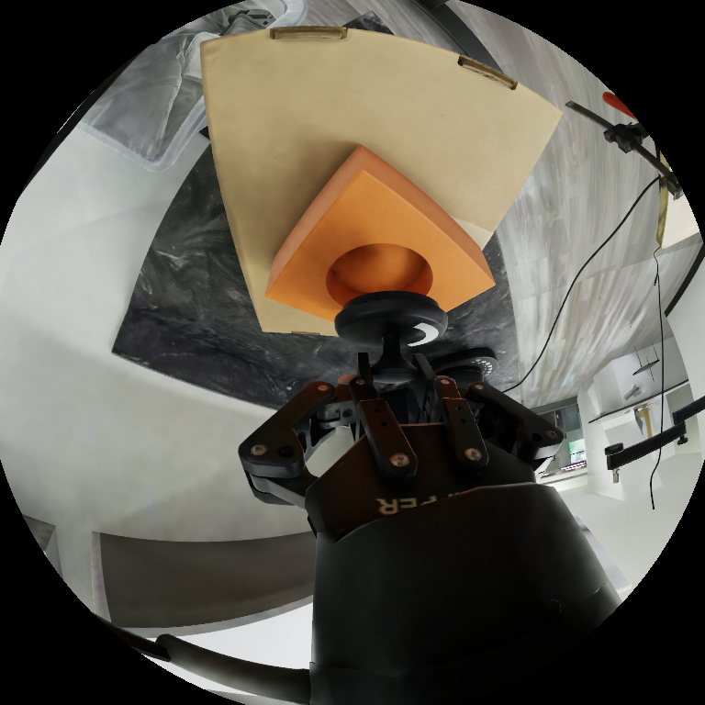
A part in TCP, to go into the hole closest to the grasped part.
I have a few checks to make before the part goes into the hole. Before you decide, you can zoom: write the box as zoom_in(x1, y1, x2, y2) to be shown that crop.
zoom_in(270, 200, 470, 400)
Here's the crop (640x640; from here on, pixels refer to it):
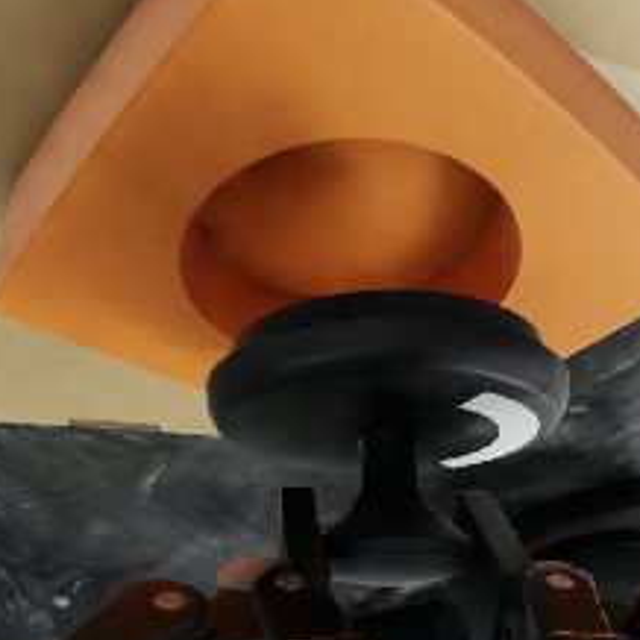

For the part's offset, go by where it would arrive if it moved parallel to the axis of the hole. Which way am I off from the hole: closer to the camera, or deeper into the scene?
Deeper into the scene.

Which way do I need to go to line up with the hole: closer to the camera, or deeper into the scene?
Closer to the camera.

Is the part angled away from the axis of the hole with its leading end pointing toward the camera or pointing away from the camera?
toward
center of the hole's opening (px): (351, 269)
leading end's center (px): (386, 361)
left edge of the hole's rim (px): (183, 286)
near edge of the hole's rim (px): (335, 139)
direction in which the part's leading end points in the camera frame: [0.01, -0.97, 0.23]
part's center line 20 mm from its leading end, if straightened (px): (393, 443)
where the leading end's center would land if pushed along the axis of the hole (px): (378, 283)
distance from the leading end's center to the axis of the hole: 7.9 mm
